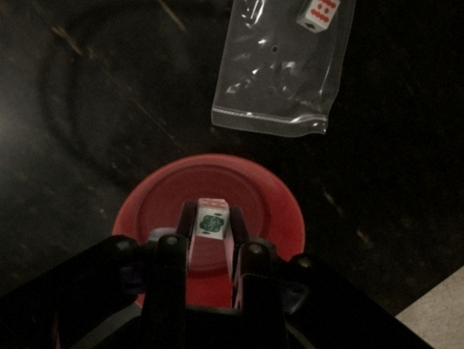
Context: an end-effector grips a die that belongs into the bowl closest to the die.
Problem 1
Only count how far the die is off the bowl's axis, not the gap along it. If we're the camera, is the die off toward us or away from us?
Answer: toward us
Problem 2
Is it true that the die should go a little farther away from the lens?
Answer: Yes
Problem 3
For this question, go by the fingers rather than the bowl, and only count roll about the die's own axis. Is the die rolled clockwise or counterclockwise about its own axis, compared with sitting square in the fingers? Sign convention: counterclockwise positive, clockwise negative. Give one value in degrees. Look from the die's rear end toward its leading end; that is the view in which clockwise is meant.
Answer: -1
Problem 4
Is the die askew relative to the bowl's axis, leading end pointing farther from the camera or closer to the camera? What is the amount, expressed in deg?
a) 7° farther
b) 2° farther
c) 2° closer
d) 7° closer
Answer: a
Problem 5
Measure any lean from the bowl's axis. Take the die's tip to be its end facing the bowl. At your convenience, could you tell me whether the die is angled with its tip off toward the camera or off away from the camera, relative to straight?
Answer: Away
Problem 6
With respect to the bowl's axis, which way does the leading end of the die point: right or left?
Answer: Right
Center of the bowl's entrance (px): (210, 251)
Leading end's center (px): (211, 213)
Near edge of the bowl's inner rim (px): (182, 161)
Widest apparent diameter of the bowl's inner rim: 190 px
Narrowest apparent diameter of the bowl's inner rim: 167 px
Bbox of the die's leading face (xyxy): [195, 197, 228, 229]
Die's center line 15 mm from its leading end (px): (211, 222)
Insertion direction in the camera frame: [-0.11, -0.36, 0.92]
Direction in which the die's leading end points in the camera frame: [0.02, -0.28, 0.96]
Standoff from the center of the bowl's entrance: 0.78 cm
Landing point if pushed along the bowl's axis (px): (209, 208)
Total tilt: 9°
